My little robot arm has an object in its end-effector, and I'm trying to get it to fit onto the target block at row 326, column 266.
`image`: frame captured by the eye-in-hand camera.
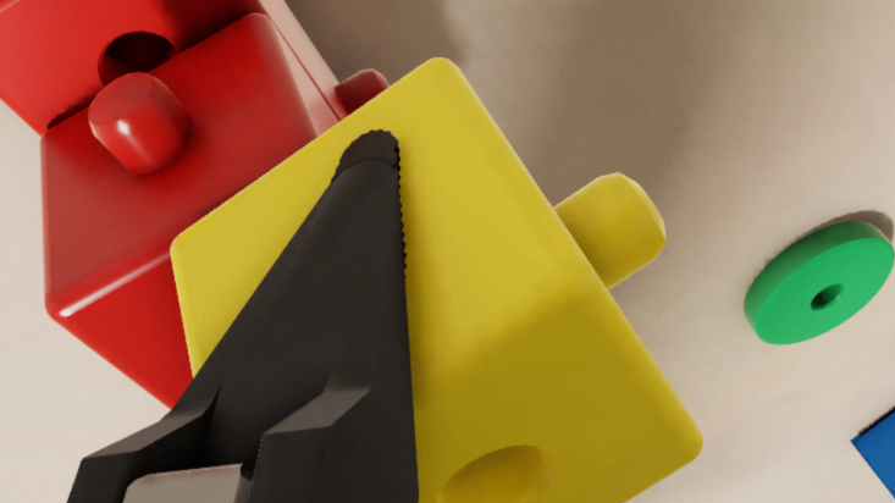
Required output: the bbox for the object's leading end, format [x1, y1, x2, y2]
[160, 41, 568, 384]

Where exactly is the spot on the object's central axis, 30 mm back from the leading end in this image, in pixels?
(477, 441)

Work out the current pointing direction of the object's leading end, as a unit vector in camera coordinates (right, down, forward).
[-0.34, -0.65, 0.68]

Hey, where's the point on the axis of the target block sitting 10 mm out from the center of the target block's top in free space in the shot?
(284, 388)

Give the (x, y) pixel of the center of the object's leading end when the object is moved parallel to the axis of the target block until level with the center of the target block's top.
(381, 227)

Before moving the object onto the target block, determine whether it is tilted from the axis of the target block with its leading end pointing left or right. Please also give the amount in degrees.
0°

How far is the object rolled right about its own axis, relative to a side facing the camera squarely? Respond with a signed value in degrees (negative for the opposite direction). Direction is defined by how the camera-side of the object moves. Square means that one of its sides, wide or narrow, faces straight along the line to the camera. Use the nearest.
-14

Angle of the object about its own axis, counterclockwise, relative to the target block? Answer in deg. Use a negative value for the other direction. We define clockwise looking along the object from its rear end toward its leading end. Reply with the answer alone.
+5

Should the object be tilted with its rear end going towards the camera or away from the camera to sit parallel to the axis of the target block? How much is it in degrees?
away, 1°

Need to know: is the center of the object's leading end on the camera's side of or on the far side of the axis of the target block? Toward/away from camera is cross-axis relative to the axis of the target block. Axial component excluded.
camera's side

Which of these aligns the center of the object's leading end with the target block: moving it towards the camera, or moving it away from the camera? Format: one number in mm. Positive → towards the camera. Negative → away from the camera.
-9
